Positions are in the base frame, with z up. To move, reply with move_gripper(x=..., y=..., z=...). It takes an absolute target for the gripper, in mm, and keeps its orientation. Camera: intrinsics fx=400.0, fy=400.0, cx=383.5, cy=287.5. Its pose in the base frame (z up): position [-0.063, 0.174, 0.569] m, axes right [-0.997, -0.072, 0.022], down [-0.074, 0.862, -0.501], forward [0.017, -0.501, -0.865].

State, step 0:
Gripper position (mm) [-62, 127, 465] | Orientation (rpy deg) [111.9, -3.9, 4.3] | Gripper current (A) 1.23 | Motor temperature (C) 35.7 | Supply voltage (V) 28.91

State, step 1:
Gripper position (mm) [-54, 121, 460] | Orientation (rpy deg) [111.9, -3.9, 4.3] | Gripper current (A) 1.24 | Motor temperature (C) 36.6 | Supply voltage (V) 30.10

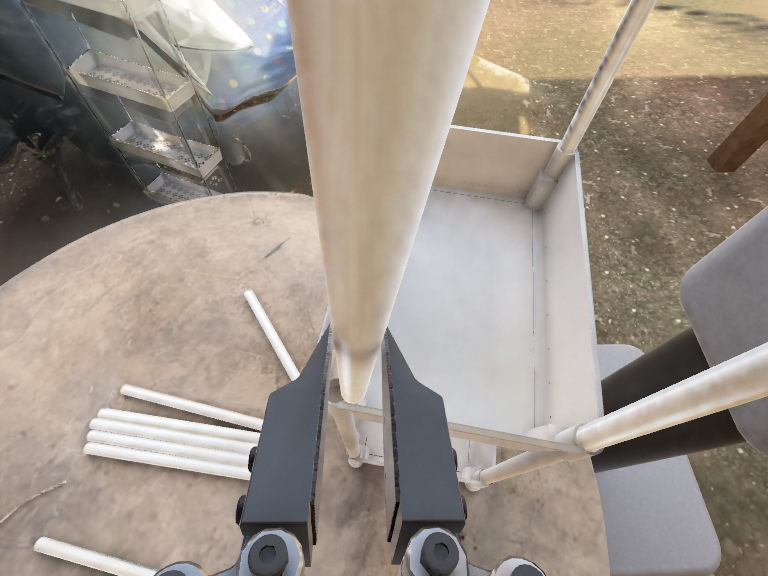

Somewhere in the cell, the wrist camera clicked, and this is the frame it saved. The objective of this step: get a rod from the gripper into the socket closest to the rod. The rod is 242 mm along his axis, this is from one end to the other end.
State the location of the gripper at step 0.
[-62, 127, 465]

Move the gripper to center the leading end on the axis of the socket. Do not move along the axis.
move_gripper(x=-42, y=117, z=460)
